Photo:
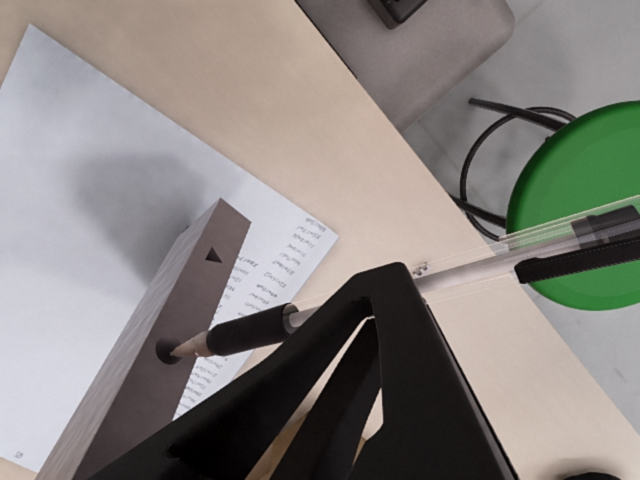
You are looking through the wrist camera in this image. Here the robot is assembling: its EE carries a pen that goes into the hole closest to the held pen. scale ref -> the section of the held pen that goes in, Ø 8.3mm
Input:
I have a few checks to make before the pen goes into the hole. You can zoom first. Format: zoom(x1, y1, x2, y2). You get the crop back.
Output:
zoom(90, 310, 230, 450)
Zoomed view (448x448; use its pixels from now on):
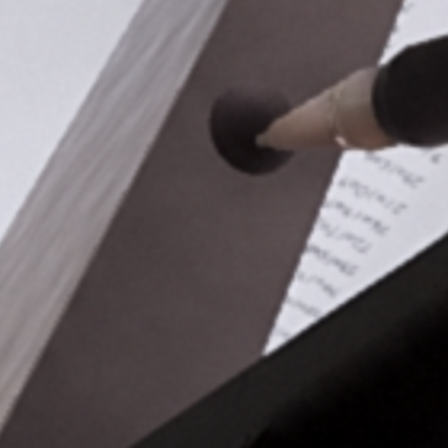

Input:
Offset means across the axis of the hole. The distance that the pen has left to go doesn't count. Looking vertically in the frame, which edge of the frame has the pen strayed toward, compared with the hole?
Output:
The bottom edge

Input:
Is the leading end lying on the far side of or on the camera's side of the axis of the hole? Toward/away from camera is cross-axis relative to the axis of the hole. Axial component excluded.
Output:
camera's side

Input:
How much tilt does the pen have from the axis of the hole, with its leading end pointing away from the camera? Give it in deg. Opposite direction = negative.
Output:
-3.2

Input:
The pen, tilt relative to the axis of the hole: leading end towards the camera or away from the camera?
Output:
towards

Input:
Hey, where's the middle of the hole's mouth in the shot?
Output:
(255, 127)

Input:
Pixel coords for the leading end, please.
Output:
(258, 141)

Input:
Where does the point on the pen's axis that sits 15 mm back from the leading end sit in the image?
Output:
(354, 114)

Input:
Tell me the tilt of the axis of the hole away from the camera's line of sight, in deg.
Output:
34.7

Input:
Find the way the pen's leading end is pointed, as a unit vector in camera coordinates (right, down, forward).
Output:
[-0.83, 0.31, 0.47]

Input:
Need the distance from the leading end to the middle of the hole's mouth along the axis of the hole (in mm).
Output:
10

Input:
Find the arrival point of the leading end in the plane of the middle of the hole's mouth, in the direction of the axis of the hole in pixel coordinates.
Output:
(212, 171)

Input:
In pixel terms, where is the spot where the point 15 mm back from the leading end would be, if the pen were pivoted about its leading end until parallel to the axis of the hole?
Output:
(333, 90)
